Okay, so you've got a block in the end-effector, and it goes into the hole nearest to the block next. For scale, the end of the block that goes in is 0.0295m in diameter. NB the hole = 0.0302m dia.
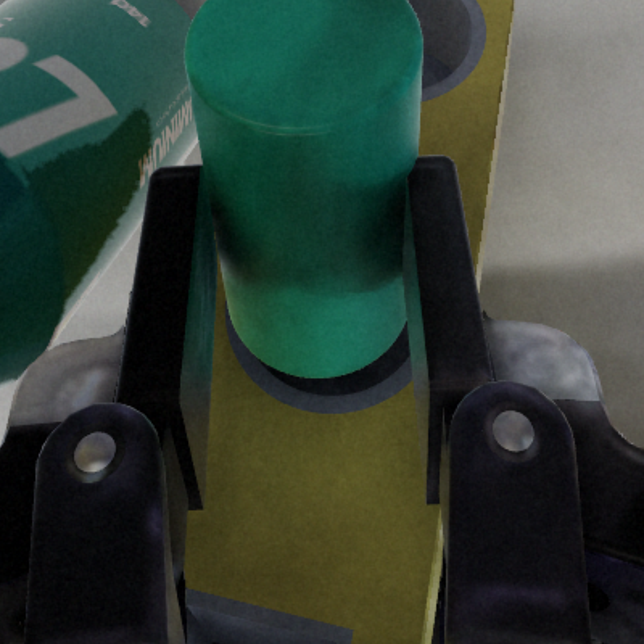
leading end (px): (319, 291)
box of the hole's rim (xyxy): [241, 217, 426, 395]
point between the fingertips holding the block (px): (305, 203)
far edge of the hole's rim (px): (320, 218)
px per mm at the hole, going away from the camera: 5.9
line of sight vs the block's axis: 30°
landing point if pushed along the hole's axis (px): (322, 305)
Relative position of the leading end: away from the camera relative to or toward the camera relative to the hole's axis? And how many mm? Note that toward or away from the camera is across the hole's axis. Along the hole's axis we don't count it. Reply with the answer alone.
0 mm
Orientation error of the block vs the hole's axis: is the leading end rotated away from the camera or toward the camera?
toward
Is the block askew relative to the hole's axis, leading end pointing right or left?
left
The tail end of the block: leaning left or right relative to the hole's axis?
right
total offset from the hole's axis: 2 mm
